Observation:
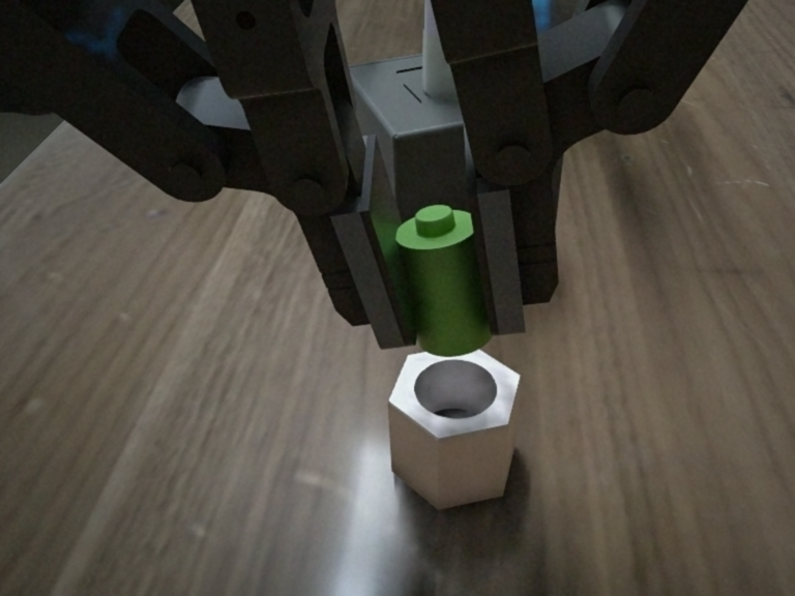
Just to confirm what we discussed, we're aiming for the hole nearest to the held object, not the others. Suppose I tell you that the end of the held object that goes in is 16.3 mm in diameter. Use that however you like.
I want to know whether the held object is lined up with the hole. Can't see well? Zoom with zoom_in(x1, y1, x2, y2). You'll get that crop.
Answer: zoom_in(300, 170, 660, 530)
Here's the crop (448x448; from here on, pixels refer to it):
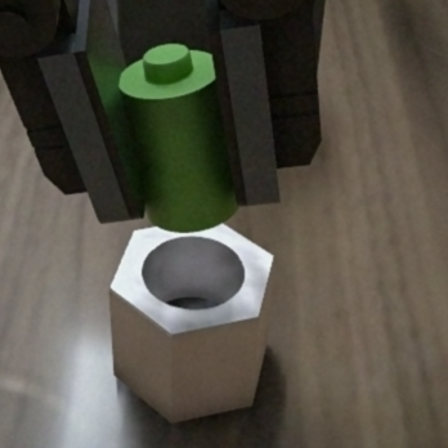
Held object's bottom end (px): [193, 204]
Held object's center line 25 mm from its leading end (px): [168, 70]
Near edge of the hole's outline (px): [192, 310]
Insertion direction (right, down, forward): [0.03, 0.78, 0.62]
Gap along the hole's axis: 2.1 cm
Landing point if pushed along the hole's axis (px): [191, 292]
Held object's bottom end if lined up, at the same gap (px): [194, 184]
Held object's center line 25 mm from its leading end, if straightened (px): [195, 79]
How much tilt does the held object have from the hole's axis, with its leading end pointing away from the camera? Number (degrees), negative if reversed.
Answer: -7
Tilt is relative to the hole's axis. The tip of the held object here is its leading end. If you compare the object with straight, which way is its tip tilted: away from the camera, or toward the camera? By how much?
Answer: Toward the camera, 7 degrees
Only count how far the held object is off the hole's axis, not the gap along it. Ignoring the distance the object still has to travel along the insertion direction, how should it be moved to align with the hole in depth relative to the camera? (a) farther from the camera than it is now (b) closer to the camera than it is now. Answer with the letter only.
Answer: a
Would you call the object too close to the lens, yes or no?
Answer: Yes
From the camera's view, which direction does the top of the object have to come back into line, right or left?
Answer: Right
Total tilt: 12°
